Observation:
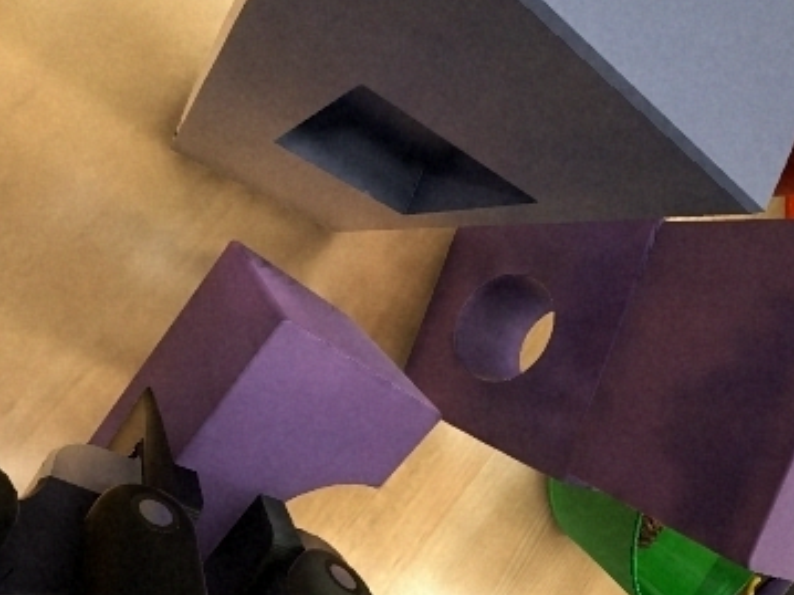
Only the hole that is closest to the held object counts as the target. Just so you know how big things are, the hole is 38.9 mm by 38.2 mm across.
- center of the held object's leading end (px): [330, 317]
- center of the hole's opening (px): [389, 168]
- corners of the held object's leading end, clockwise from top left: [232, 236], [353, 318], [448, 414], [288, 316]
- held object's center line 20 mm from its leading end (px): [268, 395]
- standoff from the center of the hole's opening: 0.0314 m
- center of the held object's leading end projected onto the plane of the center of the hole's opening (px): [393, 163]
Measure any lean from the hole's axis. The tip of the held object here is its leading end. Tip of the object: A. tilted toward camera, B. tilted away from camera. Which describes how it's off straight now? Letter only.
A
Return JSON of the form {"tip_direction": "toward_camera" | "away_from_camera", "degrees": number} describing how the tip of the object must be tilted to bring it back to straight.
{"tip_direction": "away_from_camera", "degrees": 9}
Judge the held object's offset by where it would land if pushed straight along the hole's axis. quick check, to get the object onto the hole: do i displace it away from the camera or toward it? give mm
away from the camera, 3.0 mm
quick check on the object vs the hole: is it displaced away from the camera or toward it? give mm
toward the camera, 3.0 mm
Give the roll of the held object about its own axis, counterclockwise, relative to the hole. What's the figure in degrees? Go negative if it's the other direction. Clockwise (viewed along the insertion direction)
-6
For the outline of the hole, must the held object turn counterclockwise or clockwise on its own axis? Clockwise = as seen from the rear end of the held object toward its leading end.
counterclockwise
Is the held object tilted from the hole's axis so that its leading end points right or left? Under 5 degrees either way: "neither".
right
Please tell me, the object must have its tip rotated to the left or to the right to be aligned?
To the left.
